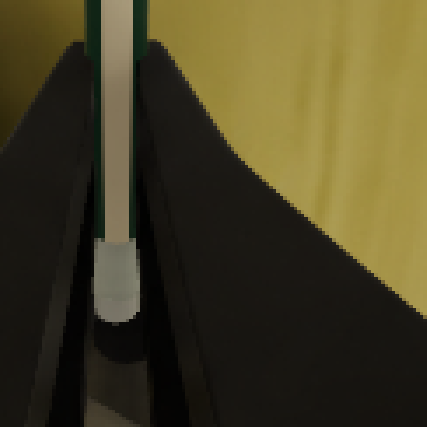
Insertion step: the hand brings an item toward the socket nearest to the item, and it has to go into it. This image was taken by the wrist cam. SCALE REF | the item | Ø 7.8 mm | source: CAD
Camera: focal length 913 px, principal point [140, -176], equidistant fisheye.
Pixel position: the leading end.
[116, 308]
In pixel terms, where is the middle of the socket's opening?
[127, 333]
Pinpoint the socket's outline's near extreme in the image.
[126, 363]
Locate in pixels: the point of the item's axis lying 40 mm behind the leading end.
[116, 101]
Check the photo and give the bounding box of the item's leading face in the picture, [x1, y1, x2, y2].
[94, 292, 138, 325]
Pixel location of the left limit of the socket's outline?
[91, 332]
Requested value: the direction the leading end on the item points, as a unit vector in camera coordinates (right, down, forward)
[-0.01, 0.94, 0.34]
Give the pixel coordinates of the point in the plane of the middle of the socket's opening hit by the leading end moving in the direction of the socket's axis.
[116, 317]
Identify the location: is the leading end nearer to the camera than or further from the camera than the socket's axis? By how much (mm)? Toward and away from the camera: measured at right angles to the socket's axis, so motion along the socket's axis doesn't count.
further, 2.7 mm
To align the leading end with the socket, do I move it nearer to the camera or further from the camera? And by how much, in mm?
nearer, 2.7 mm
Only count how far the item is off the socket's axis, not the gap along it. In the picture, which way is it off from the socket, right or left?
left
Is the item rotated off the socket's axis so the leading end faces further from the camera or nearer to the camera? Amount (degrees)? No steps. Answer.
nearer, 13.8°
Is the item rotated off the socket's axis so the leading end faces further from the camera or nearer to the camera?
nearer
